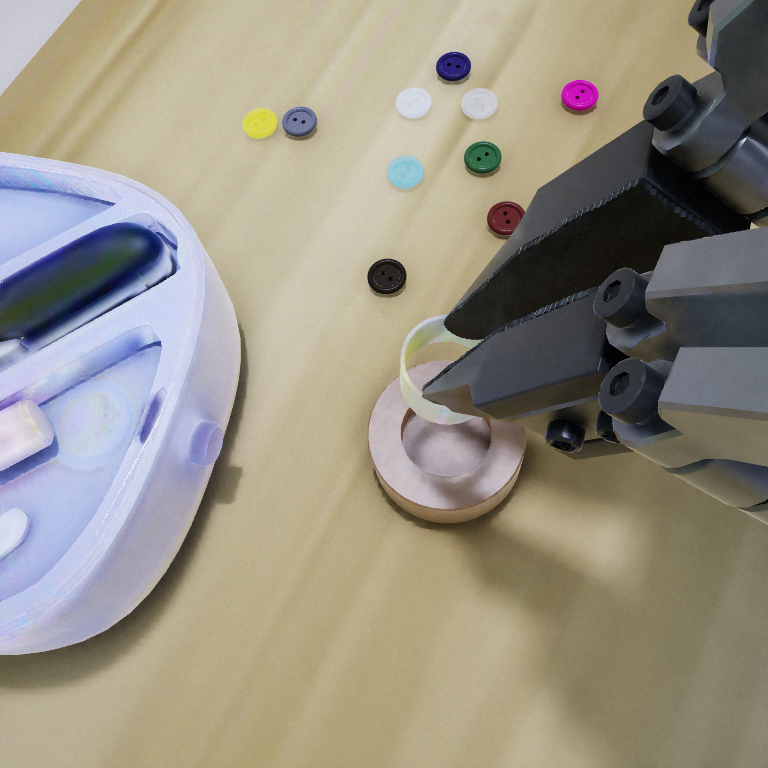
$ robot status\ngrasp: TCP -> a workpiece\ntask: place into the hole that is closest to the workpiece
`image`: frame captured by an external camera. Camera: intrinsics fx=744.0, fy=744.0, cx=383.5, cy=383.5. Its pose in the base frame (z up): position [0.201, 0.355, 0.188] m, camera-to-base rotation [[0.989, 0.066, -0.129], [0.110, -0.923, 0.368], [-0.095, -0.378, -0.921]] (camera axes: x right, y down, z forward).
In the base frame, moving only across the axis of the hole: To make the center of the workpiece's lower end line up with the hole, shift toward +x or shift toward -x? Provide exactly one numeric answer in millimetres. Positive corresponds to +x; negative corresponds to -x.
-0.5

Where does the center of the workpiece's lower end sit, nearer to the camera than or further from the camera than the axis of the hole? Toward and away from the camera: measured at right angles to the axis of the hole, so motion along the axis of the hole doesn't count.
further

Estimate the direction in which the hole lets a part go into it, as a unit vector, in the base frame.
[0.00, 0.00, -1.00]

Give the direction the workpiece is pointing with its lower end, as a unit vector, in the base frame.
[-0.08, 0.00, -1.00]
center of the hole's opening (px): (445, 431)
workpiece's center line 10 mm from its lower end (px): (450, 361)
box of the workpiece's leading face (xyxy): [400, 338, 493, 424]
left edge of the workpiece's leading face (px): (399, 381)
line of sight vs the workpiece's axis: 23°
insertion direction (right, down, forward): [0.09, 0.38, 0.92]
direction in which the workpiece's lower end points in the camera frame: [0.01, 0.38, 0.93]
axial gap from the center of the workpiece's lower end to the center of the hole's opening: 28.9 mm
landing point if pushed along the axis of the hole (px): (448, 425)
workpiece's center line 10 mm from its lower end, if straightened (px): (445, 360)
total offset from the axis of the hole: 1.7 mm
